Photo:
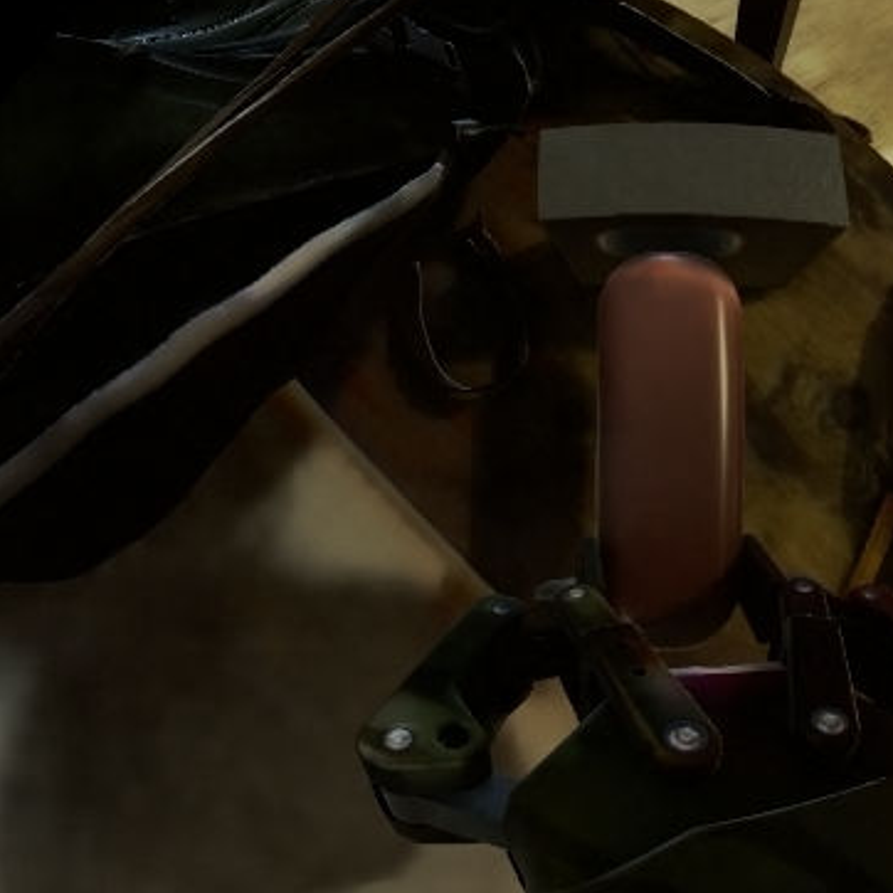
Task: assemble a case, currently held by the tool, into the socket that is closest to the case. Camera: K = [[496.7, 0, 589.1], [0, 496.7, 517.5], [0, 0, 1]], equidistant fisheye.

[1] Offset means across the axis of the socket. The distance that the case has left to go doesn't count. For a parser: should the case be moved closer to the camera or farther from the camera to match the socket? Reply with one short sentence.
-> It should be moved farther from the camera.

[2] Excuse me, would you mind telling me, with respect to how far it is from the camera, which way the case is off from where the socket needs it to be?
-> Too near the camera

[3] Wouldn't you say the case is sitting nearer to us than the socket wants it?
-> Yes

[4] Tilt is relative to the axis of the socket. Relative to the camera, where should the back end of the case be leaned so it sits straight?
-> Away from the camera
